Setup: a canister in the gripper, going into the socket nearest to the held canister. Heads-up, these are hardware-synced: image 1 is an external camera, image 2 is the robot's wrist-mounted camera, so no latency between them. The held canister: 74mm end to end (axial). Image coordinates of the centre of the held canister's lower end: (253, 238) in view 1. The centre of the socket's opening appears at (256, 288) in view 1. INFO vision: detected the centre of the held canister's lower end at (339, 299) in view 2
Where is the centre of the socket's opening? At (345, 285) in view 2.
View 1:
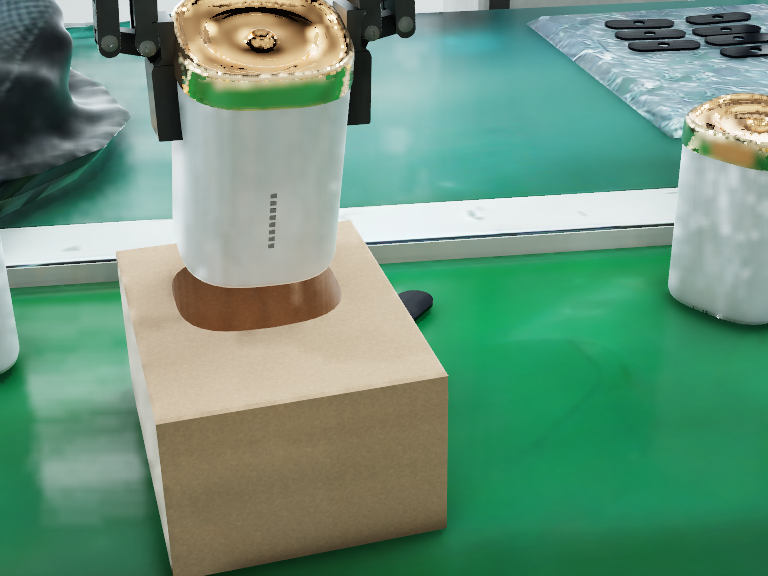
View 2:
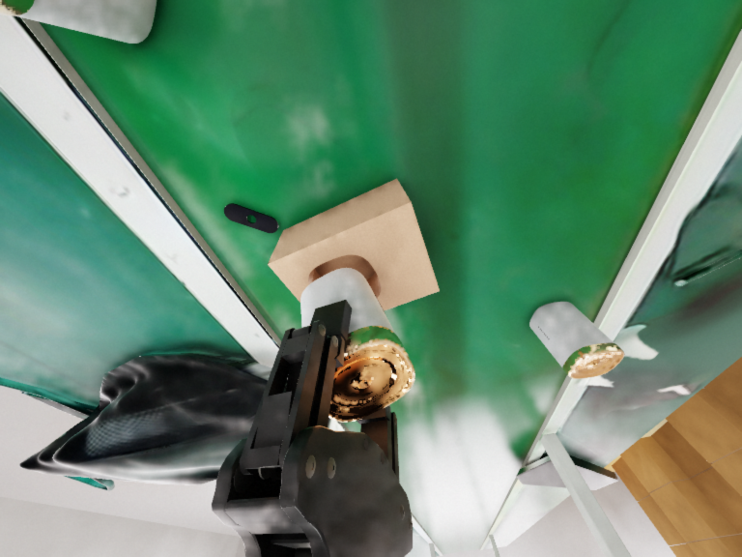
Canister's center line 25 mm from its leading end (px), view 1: (256, 174)
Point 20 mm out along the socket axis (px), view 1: (252, 231)
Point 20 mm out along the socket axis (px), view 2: (345, 303)
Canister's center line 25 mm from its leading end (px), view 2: (345, 321)
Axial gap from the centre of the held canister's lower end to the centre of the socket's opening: 15.0 mm
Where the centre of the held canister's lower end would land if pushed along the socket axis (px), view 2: (339, 286)
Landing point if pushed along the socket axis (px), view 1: (256, 281)

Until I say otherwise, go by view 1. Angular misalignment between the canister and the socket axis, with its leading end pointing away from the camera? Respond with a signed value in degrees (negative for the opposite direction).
13

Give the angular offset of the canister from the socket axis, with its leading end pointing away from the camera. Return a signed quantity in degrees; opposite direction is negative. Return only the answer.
13

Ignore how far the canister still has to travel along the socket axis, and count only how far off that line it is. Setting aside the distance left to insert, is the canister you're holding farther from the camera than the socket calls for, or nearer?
Farther

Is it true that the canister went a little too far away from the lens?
Yes

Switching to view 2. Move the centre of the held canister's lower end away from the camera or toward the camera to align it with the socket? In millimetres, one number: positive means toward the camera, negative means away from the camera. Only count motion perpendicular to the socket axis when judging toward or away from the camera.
1.3

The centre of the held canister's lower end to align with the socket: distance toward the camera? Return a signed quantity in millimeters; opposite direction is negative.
1.3

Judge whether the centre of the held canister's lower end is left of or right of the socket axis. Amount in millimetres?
4.7 mm left

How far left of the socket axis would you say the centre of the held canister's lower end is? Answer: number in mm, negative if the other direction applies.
4.7
